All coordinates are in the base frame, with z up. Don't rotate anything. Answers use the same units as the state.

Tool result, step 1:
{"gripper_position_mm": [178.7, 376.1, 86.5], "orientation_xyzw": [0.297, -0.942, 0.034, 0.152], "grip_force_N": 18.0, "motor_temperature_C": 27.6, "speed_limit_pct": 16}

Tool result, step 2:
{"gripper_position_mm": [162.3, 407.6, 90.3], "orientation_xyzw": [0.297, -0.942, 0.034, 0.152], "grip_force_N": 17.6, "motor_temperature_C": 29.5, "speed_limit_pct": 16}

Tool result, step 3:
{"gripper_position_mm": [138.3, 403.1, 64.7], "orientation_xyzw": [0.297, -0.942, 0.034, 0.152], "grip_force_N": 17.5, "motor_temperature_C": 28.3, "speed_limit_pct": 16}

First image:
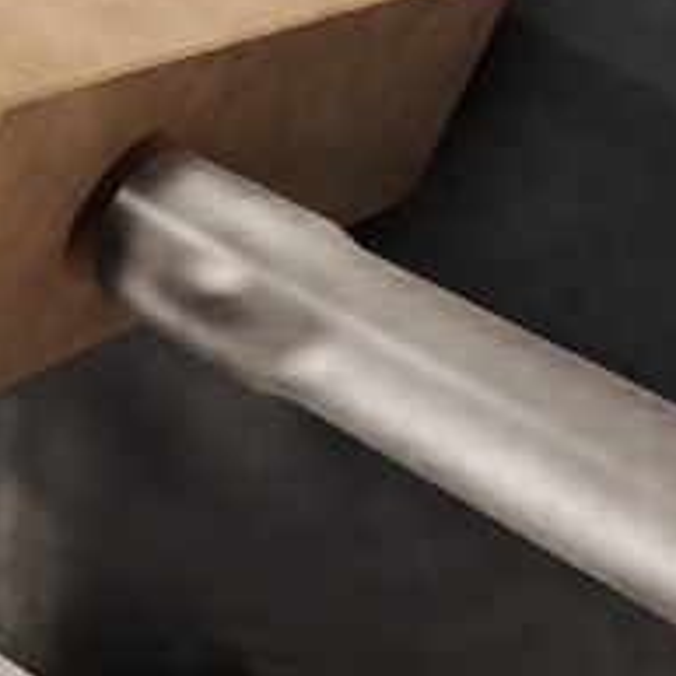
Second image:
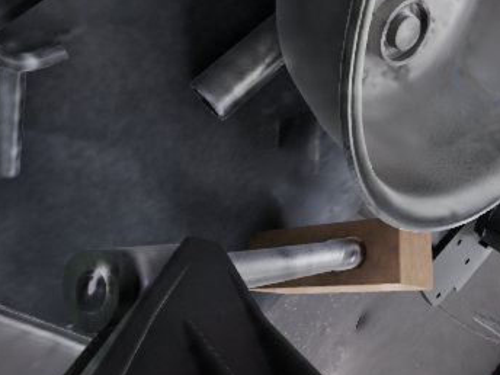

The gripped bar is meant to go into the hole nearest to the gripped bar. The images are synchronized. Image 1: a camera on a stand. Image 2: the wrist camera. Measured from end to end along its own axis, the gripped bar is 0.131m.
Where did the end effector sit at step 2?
[162.3, 407.6, 90.3]

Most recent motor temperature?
28.3 C

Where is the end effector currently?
[138.3, 403.1, 64.7]

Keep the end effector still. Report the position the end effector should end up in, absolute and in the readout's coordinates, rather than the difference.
[138.3, 403.1, 64.7]
